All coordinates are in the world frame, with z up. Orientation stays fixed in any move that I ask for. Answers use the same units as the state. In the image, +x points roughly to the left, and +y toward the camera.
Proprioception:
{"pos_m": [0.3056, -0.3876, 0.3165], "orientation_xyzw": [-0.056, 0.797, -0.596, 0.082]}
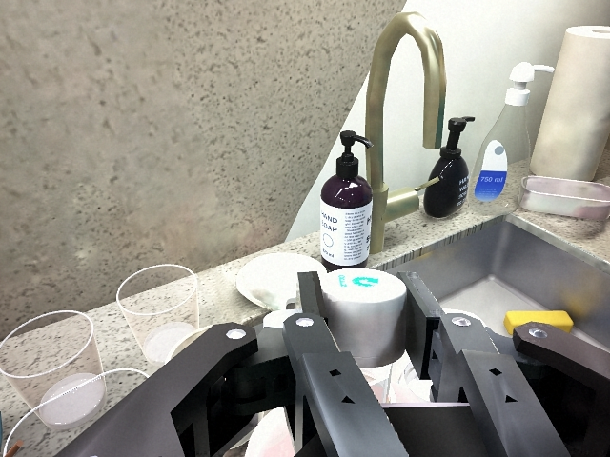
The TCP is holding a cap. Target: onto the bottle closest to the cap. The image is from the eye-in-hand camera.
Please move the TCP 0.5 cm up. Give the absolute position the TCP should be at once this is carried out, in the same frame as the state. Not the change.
[0.3056, -0.3876, 0.3215]
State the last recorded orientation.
[-0.056, 0.797, -0.596, 0.082]
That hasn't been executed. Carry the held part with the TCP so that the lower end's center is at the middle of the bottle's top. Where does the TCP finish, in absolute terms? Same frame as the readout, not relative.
[0.3060, -0.3881, 0.3080]
